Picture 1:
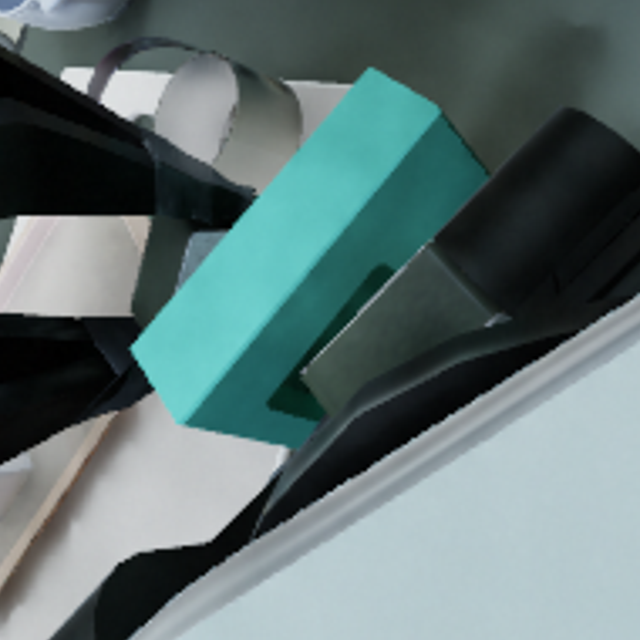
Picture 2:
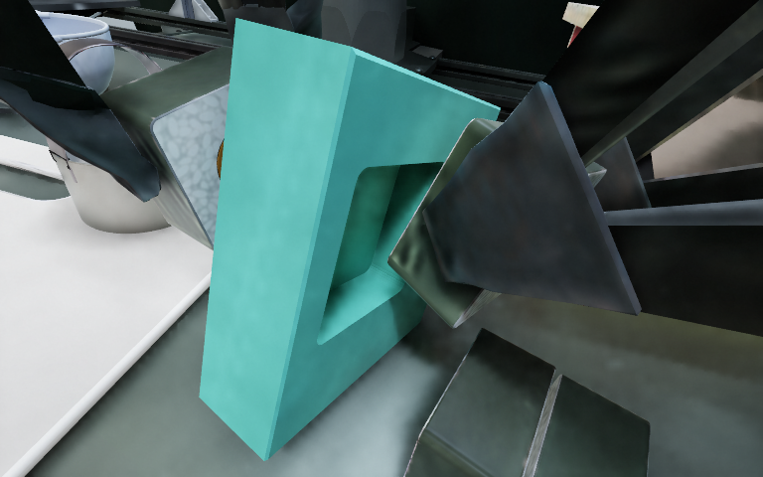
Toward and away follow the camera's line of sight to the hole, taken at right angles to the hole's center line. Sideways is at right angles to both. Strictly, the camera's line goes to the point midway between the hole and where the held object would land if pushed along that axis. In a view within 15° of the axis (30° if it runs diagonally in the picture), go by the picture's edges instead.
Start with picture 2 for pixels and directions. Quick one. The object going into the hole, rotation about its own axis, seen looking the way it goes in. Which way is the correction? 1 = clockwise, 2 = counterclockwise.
1
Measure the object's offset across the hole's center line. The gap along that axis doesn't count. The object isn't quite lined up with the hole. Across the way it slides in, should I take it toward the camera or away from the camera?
toward
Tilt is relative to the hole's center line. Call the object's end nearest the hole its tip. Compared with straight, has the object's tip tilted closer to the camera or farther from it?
Farther from the camera.
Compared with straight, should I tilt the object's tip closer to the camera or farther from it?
Closer to the camera.
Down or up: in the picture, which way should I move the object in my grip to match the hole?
down
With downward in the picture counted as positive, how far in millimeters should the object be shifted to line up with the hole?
+19 mm
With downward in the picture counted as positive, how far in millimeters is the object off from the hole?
-19 mm
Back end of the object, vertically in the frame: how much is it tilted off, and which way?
14°, down
